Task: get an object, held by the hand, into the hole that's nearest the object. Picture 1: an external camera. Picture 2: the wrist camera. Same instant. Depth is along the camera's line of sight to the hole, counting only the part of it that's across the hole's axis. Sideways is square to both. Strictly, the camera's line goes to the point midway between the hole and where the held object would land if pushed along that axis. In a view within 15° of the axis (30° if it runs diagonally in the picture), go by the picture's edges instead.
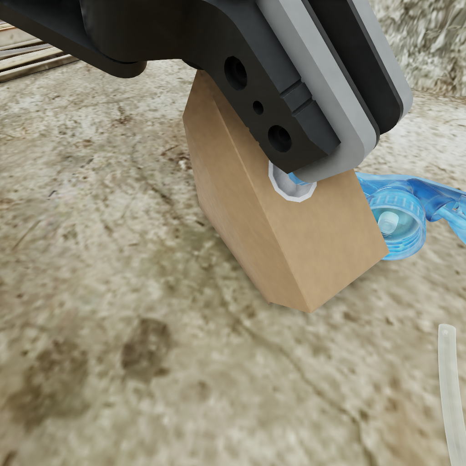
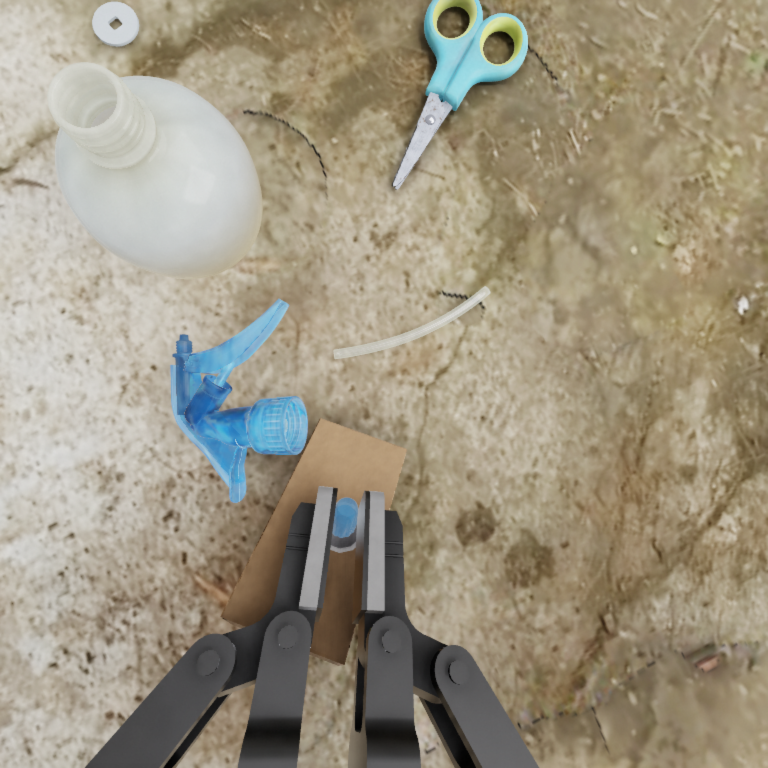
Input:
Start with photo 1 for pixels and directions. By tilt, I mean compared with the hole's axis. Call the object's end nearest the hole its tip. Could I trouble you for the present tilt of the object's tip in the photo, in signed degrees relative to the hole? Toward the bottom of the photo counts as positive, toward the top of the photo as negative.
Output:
-5°
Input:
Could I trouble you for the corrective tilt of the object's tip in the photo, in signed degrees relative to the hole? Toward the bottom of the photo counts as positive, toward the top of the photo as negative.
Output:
+5°
